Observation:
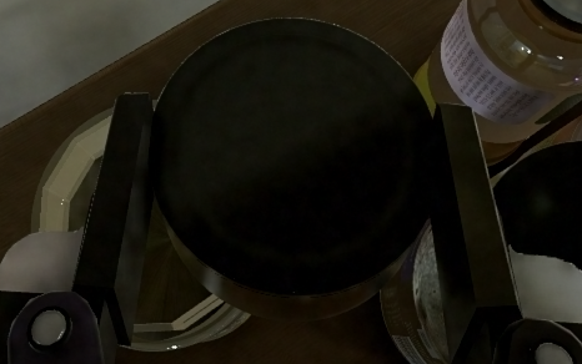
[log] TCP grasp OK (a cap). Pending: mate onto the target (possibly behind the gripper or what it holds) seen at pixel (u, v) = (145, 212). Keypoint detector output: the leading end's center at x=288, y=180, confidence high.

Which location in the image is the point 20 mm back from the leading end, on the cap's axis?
x=291, y=141
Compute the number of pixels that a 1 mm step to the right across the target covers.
4.5
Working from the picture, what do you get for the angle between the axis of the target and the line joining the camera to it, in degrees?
12 deg
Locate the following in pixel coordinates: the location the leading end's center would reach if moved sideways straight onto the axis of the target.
x=138, y=206
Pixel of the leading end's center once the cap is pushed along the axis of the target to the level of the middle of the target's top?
x=288, y=187
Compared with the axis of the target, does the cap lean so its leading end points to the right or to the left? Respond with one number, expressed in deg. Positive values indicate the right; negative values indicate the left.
-1
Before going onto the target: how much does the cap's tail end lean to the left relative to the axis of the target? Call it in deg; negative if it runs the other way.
-1
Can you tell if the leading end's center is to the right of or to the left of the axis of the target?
right
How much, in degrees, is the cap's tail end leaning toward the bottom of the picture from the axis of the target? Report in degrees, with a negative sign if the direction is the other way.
-10
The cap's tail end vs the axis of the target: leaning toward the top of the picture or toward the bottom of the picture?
up
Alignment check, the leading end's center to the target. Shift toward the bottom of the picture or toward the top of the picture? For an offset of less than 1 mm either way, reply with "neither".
down
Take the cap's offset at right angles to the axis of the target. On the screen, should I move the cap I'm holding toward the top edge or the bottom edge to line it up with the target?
bottom
